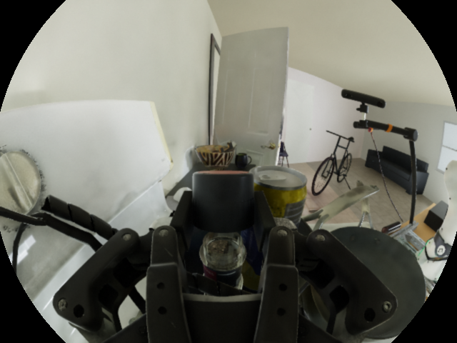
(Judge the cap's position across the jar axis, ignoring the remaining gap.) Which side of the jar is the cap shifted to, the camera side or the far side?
The camera side, 5.8 mm.
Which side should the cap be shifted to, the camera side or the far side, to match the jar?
The far side, 5.8 mm.
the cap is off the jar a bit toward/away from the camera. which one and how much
toward, 5.8 mm
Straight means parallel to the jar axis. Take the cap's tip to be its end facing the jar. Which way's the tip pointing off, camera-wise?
Toward the camera.
